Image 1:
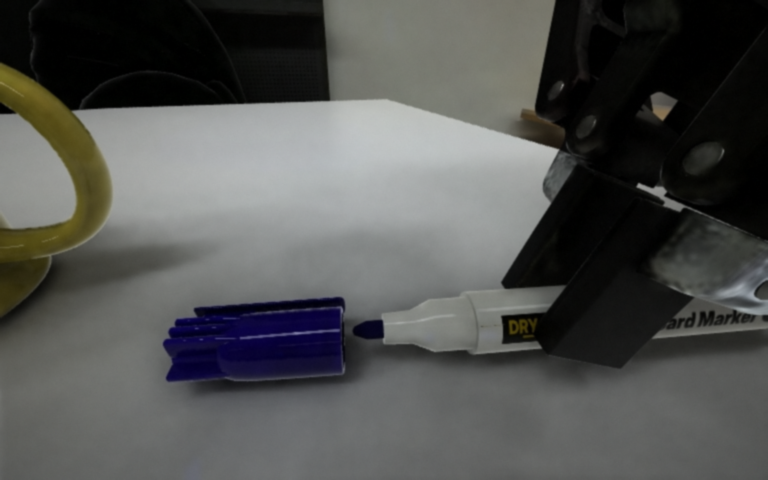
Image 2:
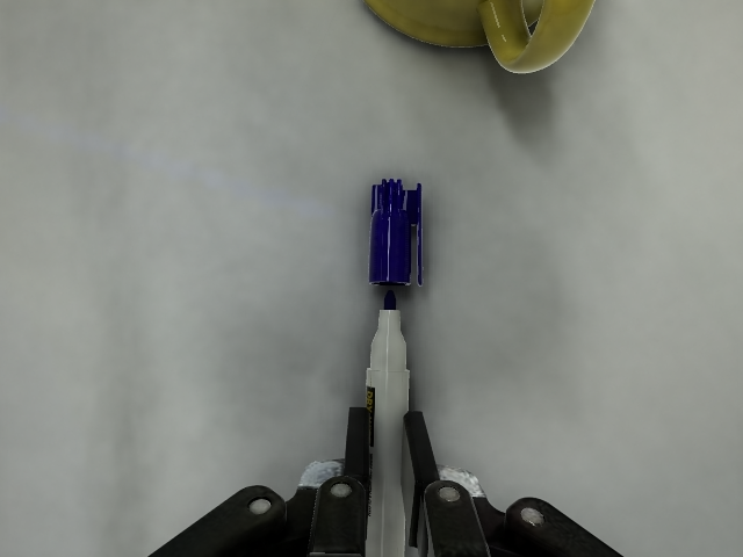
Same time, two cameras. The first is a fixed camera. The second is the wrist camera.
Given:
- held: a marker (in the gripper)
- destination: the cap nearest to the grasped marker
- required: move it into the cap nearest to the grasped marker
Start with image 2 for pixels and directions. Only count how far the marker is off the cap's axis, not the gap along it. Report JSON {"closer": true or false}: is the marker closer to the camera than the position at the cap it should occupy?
{"closer": true}
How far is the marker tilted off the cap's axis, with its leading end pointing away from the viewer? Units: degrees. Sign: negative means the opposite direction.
1
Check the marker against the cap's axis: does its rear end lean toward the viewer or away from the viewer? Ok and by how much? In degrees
Toward, 1°
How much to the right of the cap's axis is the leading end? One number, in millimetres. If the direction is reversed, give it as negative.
0.5
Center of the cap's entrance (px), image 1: (343, 339)
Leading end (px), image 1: (352, 331)
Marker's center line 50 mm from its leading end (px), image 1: (549, 316)
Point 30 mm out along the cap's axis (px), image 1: (462, 330)
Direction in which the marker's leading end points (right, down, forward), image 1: [-1.00, 0.05, -0.08]
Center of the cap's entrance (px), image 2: (389, 283)
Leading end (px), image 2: (390, 289)
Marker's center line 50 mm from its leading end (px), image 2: (386, 432)
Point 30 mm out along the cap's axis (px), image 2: (387, 366)
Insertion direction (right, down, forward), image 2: [0.03, -0.99, 0.11]
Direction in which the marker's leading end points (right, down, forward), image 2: [0.04, -0.99, 0.12]
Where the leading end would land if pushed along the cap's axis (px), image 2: (390, 283)
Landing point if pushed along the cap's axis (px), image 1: (342, 331)
